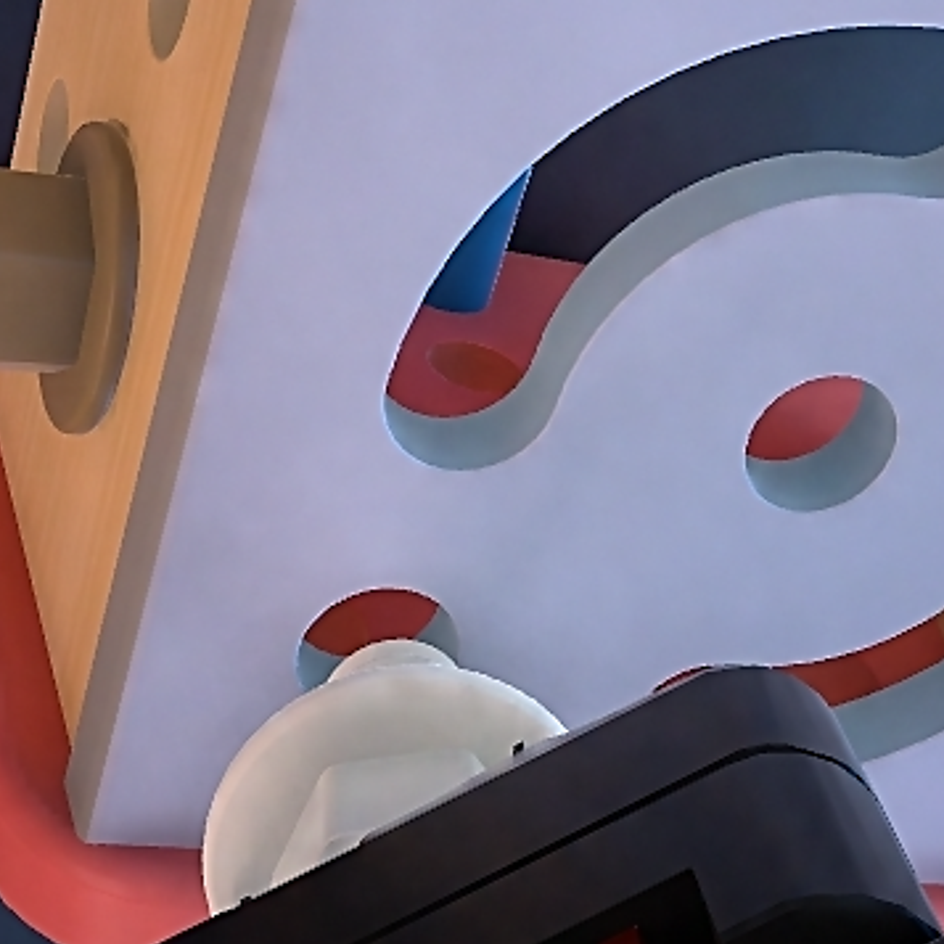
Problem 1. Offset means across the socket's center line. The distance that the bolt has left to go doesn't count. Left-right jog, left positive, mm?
1 mm
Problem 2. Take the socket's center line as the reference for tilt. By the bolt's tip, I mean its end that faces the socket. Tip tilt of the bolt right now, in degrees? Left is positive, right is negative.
-4°
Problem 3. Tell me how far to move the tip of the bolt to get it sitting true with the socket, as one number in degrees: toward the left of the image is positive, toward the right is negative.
4°
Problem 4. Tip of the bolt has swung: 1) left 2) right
2
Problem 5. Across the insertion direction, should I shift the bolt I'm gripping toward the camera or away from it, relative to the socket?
I should shift it toward the camera.
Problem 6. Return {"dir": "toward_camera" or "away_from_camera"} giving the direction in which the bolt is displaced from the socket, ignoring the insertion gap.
{"dir": "away_from_camera"}
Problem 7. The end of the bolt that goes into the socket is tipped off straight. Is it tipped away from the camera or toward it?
away
